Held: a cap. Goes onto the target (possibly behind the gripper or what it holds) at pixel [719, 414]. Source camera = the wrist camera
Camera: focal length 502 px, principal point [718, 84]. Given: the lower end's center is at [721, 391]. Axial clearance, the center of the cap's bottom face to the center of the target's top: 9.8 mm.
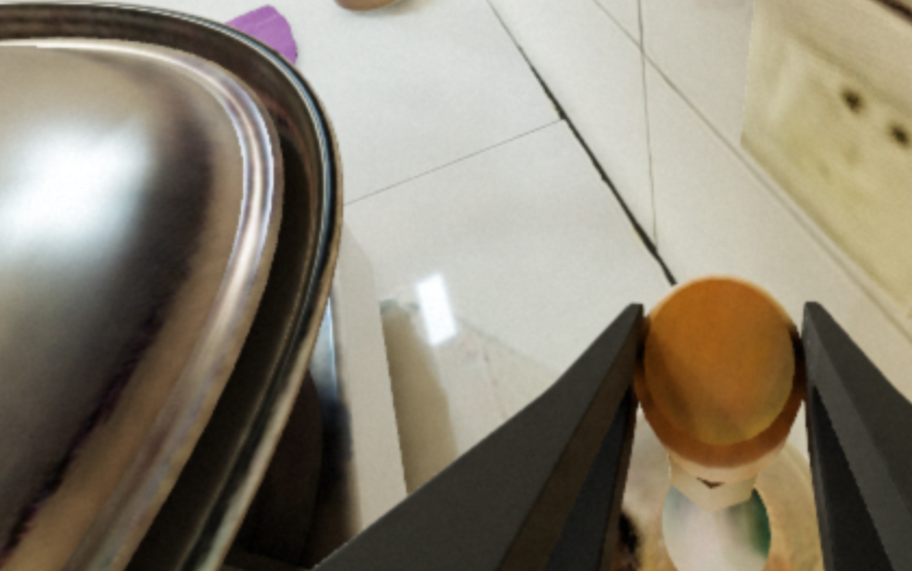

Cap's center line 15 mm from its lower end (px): [724, 373]
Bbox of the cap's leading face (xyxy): [648, 315, 795, 483]
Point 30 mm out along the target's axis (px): [725, 364]
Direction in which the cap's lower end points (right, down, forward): [-0.03, 0.69, 0.73]
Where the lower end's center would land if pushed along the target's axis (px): [720, 405]
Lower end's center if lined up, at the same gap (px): [720, 399]

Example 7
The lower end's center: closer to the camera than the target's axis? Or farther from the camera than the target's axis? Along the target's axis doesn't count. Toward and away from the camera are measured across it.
Farther

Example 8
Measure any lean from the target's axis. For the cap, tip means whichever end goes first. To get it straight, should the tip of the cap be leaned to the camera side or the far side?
Lean it 6° to the camera side.

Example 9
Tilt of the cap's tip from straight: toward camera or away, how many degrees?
Away, 6°
